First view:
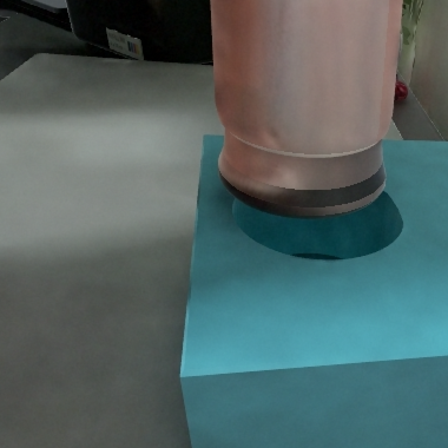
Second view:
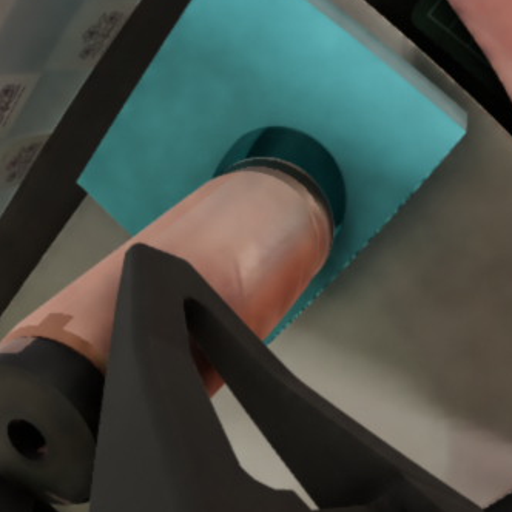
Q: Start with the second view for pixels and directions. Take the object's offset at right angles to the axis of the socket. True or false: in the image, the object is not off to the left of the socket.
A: False
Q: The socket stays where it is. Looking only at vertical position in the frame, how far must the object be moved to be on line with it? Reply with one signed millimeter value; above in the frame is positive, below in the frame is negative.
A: +8.0 mm
